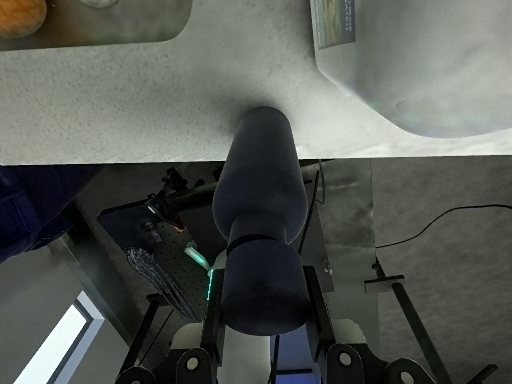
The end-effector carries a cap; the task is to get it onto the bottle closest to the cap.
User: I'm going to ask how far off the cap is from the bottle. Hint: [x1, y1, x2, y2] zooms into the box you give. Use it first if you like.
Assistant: [220, 160, 380, 320]
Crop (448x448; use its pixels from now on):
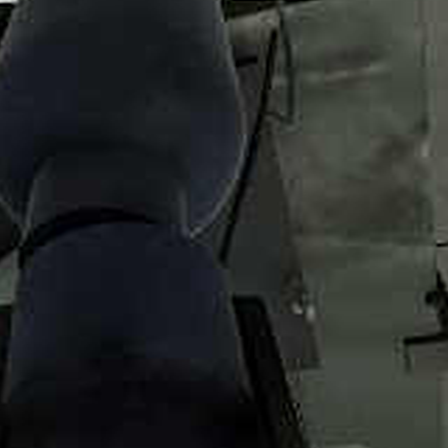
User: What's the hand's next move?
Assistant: Swing the cap's back end 3.3° left, pivoting on its leading end. Shift the cap 4.2 mm left and 3.4 mm away from the camera. Then slide it straight on.
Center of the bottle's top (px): (103, 270)
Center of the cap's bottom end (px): (122, 296)
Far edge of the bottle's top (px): (101, 324)
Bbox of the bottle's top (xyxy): [17, 208, 188, 324]
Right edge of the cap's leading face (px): (228, 297)
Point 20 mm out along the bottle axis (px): (97, 353)
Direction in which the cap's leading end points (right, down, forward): [-0.01, -0.56, 0.83]
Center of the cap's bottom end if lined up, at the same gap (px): (100, 306)
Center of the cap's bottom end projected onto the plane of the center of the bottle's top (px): (123, 260)
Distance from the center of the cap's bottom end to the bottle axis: 5.4 mm
